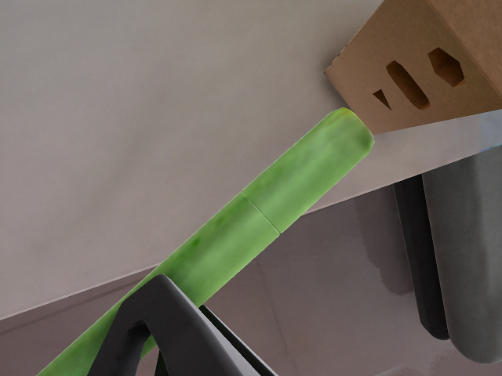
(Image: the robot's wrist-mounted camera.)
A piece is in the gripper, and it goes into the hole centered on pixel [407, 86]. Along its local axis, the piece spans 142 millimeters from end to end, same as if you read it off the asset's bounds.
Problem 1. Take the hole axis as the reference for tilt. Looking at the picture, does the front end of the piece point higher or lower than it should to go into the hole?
higher
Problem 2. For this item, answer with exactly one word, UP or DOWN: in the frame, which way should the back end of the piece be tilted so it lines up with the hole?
UP
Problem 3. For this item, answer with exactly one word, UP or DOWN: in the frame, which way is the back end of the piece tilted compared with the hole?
DOWN
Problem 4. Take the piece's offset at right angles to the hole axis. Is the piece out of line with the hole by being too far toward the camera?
Yes
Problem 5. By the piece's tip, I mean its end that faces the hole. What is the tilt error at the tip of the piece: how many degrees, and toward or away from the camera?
3° away from the camera
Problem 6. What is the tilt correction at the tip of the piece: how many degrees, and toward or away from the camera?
3° toward the camera
